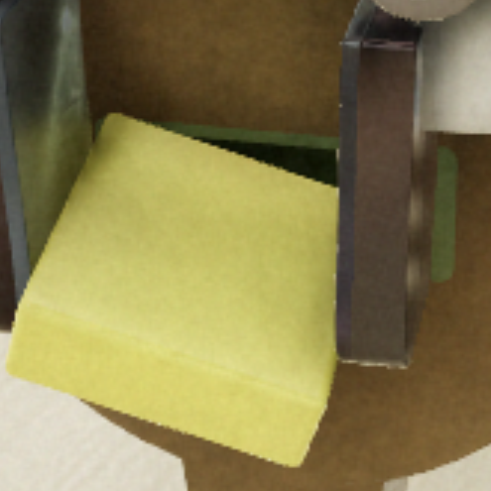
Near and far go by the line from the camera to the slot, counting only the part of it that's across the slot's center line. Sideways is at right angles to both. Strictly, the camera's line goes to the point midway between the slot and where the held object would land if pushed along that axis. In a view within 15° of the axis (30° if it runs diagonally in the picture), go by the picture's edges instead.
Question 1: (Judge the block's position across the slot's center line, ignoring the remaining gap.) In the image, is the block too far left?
Yes
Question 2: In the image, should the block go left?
No
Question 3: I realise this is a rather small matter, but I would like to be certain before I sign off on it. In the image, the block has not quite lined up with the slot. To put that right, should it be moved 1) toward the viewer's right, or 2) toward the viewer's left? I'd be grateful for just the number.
1
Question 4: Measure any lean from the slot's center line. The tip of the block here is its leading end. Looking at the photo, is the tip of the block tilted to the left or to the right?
To the left.
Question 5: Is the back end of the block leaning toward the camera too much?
No
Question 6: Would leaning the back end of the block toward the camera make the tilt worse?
No
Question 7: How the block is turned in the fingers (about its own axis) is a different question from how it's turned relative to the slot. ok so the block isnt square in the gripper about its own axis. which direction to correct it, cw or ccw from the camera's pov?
ccw
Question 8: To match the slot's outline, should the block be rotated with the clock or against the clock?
against
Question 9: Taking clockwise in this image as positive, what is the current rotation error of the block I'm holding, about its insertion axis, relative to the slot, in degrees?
+19°
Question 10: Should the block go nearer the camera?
No
